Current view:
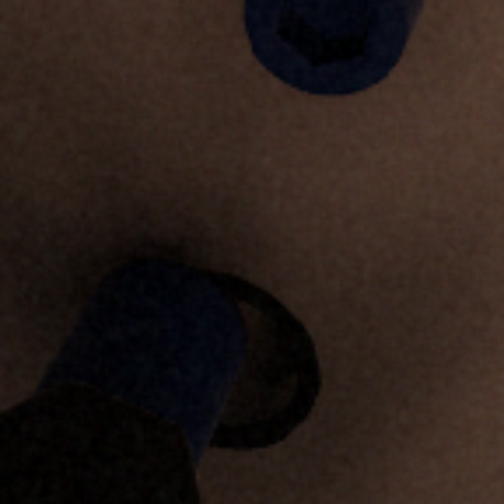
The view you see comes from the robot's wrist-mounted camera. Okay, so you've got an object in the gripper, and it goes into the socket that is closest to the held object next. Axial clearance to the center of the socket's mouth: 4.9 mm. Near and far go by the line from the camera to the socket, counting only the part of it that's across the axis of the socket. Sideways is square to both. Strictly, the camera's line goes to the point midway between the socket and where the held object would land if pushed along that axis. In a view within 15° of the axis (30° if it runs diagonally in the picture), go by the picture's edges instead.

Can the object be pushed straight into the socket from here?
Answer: No. Move the object 5.8 mm right and 5.2 mm to the far side. Then guide it straight in.
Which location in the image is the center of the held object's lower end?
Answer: (168, 326)
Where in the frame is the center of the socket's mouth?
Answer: (215, 363)
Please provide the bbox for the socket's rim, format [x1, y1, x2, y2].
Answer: [136, 291, 297, 431]
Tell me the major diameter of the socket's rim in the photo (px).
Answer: 168 px
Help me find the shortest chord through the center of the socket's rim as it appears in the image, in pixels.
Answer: 131 px
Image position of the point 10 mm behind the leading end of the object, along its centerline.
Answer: (138, 384)
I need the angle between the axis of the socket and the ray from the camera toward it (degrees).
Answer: 39°
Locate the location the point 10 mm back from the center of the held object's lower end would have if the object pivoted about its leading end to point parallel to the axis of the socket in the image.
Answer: (137, 385)
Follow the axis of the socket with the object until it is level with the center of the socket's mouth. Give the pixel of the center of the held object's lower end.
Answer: (183, 300)
